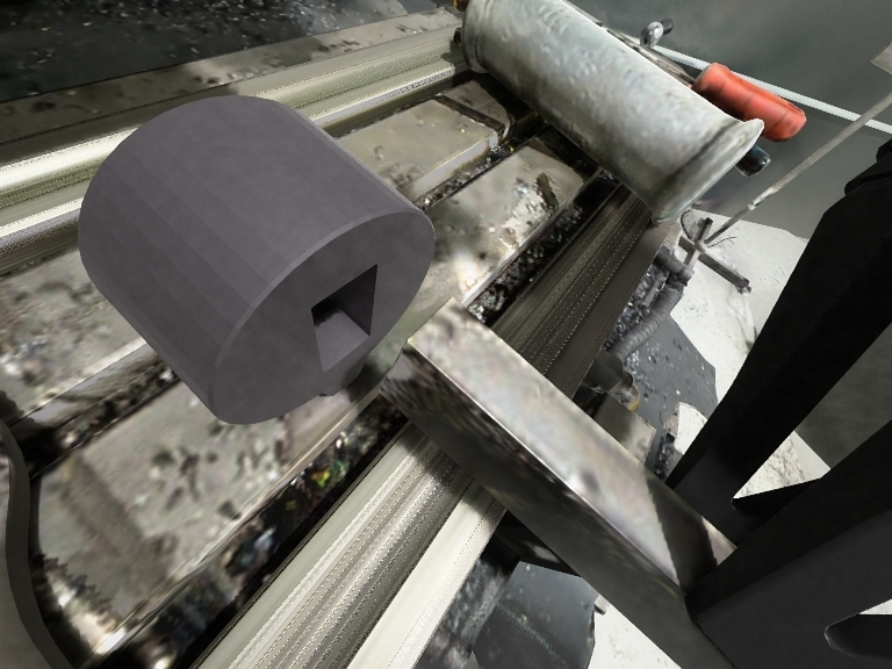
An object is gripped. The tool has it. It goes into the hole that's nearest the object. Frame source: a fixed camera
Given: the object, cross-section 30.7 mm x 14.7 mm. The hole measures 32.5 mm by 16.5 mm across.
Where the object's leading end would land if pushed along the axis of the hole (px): (363, 305)
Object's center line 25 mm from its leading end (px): (494, 424)
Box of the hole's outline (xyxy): [310, 262, 377, 374]
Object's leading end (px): (410, 348)
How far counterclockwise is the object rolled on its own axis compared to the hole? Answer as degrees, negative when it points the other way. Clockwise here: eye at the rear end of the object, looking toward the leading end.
-2
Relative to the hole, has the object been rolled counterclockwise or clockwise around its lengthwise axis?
Clockwise
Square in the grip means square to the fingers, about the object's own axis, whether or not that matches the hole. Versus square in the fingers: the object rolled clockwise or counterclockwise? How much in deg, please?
36° counterclockwise
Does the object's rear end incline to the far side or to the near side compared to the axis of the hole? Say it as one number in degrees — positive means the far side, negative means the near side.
6
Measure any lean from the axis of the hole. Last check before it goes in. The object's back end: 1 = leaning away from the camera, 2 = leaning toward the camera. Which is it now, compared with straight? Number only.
1
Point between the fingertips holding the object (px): (684, 579)
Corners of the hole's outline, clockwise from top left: (310, 307), (377, 262), (370, 336), (323, 374)
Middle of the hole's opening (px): (347, 325)
